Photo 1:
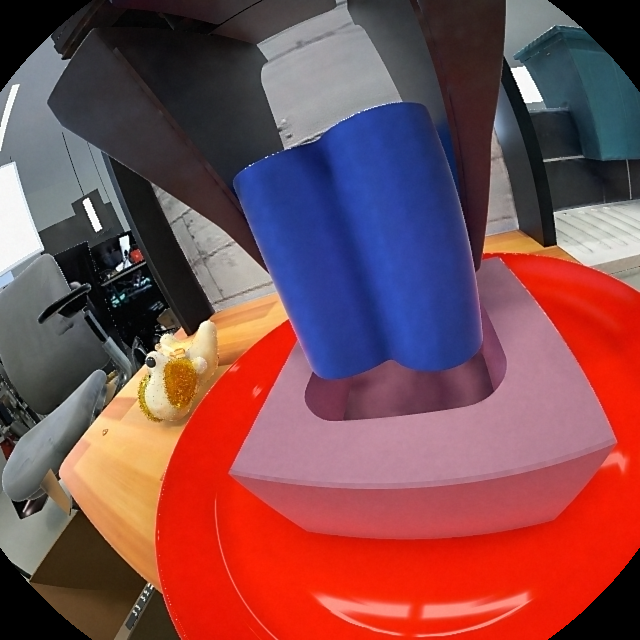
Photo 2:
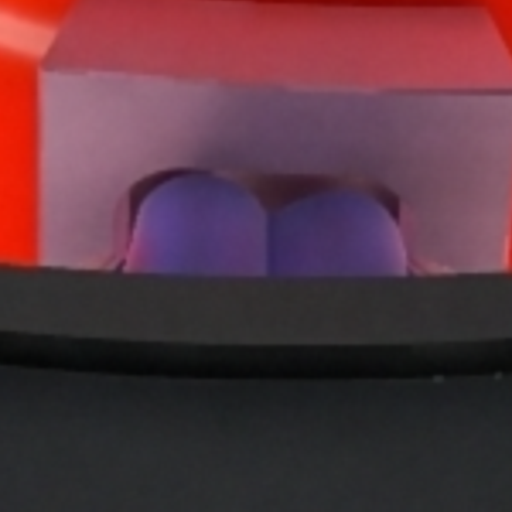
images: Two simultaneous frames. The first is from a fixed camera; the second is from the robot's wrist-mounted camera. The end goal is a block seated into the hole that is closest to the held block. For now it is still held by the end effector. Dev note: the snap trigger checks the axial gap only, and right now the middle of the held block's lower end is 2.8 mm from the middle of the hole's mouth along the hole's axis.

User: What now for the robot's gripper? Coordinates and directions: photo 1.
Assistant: Tilt the block's back end 6 degrees nearer to the camera, pivoting on its leading end. Roll it 5 degrees anticlockwise, as seen from its back end. Move the block 2 mm nearer to the camera. Then guide it straight in.

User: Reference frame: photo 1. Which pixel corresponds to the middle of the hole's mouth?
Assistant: [401, 341]

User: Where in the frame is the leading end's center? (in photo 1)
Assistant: [397, 326]

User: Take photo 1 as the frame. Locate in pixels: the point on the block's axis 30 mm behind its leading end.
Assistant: [356, 192]

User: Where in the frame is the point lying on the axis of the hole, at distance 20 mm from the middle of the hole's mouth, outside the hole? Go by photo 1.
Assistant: [374, 258]

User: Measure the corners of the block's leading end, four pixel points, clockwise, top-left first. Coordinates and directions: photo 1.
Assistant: [348, 305], [467, 283], [489, 365], [297, 382]

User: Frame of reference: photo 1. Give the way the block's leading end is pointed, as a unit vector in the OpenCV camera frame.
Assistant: [0.35, 0.87, 0.35]

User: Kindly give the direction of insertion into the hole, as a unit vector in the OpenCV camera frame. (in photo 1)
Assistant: [0.39, 0.82, 0.43]

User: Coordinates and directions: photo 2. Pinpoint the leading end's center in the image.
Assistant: [259, 296]

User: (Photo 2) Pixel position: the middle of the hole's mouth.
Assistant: [260, 298]

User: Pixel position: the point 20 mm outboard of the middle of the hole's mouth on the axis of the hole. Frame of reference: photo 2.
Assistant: [257, 377]

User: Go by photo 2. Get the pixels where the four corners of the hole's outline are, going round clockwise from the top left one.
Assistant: [113, 161], [422, 177], [396, 414], [110, 400]

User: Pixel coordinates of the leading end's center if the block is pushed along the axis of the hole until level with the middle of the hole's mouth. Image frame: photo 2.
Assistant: [260, 286]

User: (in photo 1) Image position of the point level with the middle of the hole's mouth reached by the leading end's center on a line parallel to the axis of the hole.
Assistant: [400, 335]
